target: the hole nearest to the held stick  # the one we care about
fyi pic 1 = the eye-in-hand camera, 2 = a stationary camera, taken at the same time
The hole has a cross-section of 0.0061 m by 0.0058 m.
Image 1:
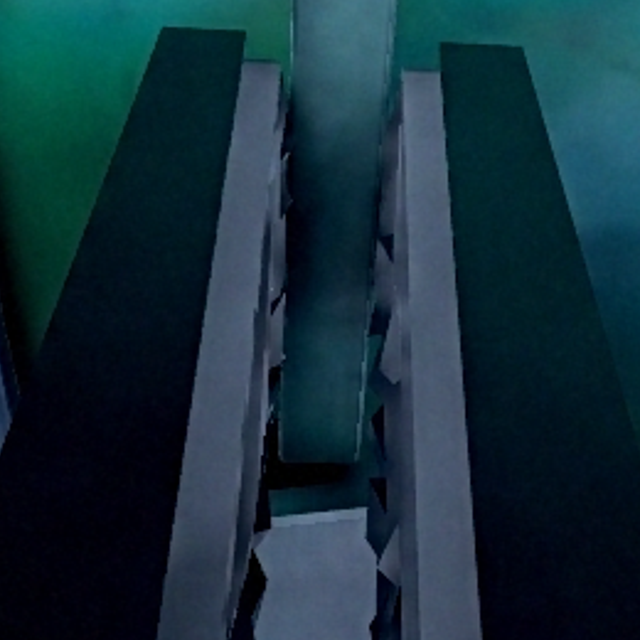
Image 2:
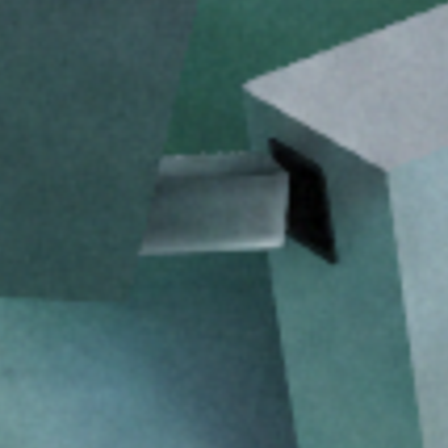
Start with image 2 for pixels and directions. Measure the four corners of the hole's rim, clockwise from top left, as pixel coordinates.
x=274, y=147, x=320, y=174, x=331, y=255, x=286, y=226

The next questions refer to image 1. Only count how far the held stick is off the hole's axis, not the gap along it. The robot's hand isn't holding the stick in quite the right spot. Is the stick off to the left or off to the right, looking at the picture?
It's off to the right.

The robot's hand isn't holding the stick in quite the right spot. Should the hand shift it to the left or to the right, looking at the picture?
It should shift it to the left.

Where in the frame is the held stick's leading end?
x=318, y=432

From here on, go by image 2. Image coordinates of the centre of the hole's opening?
x=303, y=201

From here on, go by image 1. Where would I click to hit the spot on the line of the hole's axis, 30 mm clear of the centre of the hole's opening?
x=222, y=5

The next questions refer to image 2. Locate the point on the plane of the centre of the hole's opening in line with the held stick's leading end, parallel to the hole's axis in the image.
x=288, y=193

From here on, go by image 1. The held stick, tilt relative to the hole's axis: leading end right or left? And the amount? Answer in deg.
Left, 8°

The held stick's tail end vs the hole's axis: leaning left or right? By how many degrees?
Right, 8°

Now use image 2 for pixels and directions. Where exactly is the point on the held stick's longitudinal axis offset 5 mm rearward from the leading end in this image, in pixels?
x=205, y=203

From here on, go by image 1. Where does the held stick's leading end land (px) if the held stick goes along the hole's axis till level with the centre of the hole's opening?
x=321, y=446

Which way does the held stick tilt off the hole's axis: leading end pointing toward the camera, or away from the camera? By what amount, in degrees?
Away, 16°

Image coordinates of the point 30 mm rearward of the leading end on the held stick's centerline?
x=341, y=29

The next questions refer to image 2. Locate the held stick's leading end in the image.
x=274, y=199

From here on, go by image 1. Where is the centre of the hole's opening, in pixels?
x=292, y=450

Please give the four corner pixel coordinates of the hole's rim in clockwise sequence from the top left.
x=253, y=427, x=337, y=418, x=335, y=475, x=243, y=485

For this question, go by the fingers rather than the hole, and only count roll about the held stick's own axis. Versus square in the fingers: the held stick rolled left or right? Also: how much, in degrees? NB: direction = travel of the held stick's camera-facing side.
Right, 2°

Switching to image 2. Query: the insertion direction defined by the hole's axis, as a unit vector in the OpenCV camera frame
[0.86, -0.37, 0.36]
